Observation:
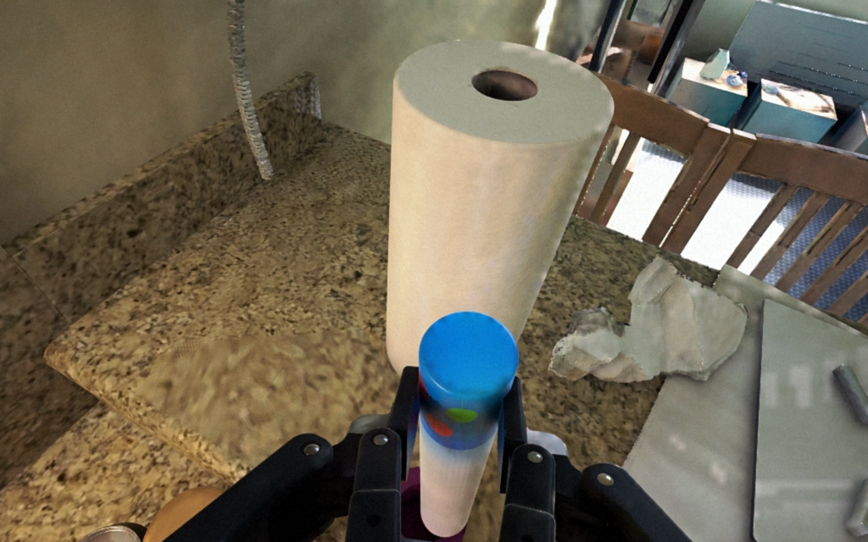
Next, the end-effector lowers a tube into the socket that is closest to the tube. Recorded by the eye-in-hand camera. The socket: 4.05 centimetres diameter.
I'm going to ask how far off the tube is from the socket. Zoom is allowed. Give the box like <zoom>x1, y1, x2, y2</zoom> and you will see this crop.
<zoom>360, 382, 520, 542</zoom>
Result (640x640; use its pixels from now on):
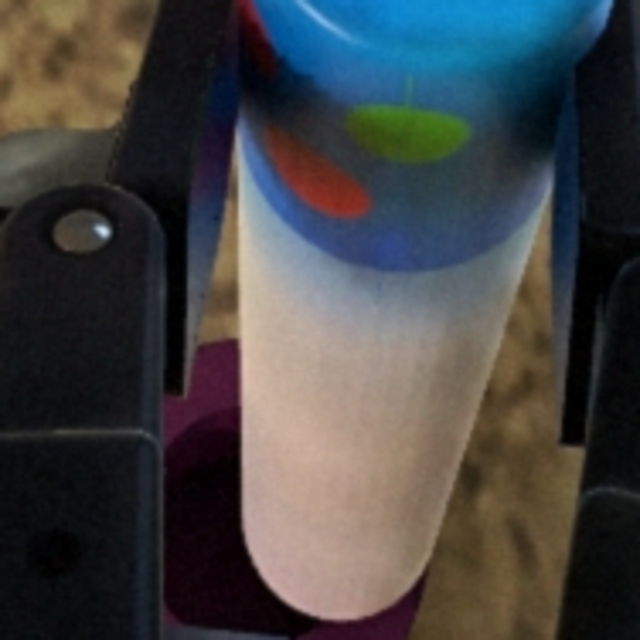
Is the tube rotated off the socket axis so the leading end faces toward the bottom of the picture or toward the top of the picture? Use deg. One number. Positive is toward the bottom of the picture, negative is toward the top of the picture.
-2
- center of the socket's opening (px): (252, 522)
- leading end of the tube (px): (339, 511)
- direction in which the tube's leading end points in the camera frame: [0.00, 0.65, 0.76]
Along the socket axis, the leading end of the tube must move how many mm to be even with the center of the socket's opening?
Unclear when looking along the axis: probably 0 to 15 mm. A side view would help.
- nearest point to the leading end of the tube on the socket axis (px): (256, 509)
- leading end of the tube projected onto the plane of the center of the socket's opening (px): (334, 524)
